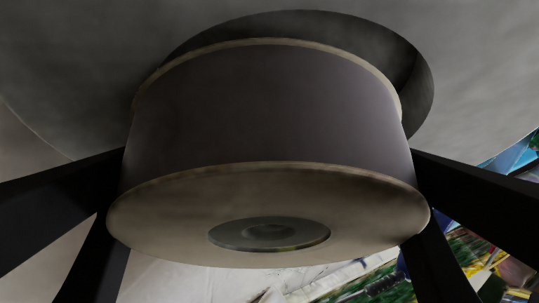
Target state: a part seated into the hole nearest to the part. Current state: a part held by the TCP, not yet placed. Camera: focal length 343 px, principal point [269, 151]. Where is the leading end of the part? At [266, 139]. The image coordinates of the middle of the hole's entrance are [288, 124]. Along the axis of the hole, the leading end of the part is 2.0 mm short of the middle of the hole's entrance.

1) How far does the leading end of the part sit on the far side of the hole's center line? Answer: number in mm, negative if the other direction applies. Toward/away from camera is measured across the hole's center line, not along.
3.5
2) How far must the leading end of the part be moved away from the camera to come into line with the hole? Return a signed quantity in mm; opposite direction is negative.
-3.5
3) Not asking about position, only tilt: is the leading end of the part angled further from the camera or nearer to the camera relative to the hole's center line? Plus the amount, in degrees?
Further, 1°
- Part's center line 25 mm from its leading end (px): [268, 230]
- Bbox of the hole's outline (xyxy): [147, 10, 434, 181]
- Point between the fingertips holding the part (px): [266, 167]
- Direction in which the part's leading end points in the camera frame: [-0.03, -0.86, 0.51]
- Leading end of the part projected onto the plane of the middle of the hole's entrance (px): [266, 132]
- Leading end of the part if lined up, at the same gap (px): [288, 131]
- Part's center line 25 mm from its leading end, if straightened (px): [267, 230]
